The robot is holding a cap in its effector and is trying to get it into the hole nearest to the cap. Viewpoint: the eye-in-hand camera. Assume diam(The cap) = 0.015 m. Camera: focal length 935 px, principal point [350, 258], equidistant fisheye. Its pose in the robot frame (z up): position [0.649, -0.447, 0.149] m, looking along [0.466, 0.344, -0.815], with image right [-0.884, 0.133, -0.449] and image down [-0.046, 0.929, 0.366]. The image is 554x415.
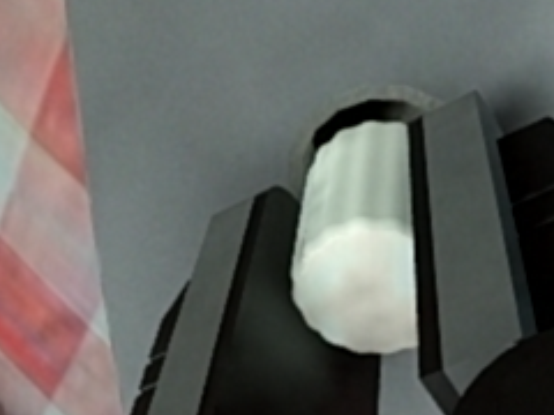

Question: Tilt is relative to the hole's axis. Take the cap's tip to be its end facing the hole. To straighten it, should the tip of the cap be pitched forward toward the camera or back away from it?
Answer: The tip should be pitched back away from the camera.
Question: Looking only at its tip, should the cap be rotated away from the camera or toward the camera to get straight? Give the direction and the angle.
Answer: Away from the camera, 3°
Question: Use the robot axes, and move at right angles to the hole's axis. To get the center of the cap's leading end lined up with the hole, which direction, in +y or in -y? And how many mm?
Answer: +y, 0.3 mm
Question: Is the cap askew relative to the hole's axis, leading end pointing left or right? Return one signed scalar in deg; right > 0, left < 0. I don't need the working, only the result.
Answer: 0
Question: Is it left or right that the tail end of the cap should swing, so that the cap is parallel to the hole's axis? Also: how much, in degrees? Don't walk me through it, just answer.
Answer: 0°
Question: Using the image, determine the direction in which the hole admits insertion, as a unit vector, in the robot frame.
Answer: [0.37, -0.19, -0.91]
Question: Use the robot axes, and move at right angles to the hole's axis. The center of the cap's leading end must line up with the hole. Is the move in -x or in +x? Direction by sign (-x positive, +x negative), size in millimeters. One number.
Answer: 0.0
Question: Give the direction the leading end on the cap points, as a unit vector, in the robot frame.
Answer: [0.35, -0.24, -0.90]
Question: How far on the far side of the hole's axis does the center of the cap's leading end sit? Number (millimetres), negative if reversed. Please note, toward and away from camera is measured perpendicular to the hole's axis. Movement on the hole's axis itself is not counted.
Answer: -0.3
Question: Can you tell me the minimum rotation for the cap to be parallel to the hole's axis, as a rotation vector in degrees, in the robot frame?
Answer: [3, -1, 1]
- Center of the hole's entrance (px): [384, 175]
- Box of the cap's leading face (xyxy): [309, 118, 456, 245]
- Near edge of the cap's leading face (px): [386, 117]
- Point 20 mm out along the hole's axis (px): [378, 279]
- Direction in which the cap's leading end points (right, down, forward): [0.06, -0.57, 0.82]
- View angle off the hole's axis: 27°
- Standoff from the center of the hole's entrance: 2.6 mm
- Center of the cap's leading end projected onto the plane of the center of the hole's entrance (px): [383, 172]
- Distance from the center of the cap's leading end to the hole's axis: 0.3 mm
